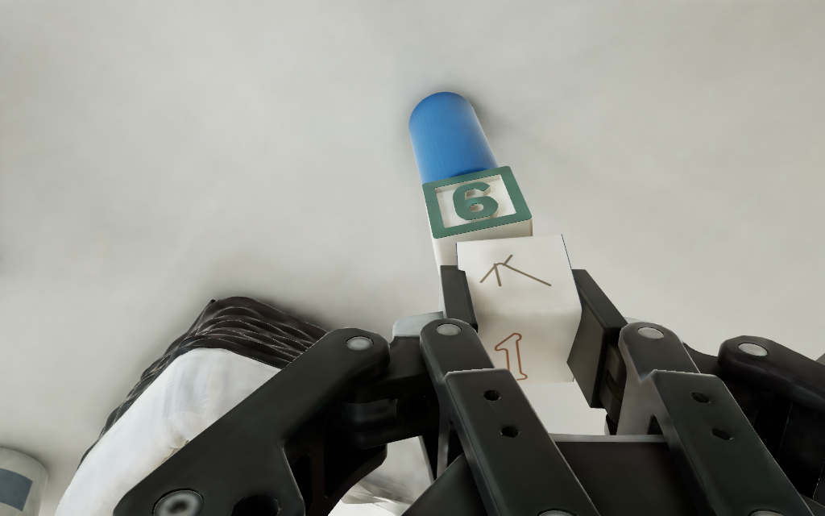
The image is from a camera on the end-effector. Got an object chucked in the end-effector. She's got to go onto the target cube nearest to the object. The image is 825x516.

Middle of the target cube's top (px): [487, 266]
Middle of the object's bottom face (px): [507, 274]
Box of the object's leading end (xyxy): [455, 232, 561, 312]
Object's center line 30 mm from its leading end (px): [522, 351]
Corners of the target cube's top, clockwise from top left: [433, 239], [533, 218], [536, 291], [446, 310]
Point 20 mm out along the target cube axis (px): [502, 313]
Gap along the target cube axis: 3.6 mm
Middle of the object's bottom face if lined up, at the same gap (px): [490, 274]
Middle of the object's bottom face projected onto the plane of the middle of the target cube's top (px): [505, 267]
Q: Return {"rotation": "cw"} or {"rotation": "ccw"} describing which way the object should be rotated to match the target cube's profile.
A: {"rotation": "ccw"}
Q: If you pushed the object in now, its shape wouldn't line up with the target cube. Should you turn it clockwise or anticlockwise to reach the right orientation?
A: Turn it anticlockwise.
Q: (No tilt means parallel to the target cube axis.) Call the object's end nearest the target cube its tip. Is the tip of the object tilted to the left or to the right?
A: The tip is tilted to the right.
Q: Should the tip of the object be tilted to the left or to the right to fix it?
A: The tip should be tilted to the left.
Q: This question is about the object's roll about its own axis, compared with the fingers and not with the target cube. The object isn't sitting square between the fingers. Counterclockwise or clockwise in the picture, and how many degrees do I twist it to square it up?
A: Clockwise, 7°
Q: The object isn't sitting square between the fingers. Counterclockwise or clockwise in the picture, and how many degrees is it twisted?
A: Counterclockwise, 7°
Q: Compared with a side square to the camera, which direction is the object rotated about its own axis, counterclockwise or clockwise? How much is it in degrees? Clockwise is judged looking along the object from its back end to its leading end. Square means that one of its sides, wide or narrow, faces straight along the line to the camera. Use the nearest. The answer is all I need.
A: Clockwise, 8°
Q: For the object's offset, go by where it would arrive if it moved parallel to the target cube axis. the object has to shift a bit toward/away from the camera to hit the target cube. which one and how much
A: toward, 2.4 mm
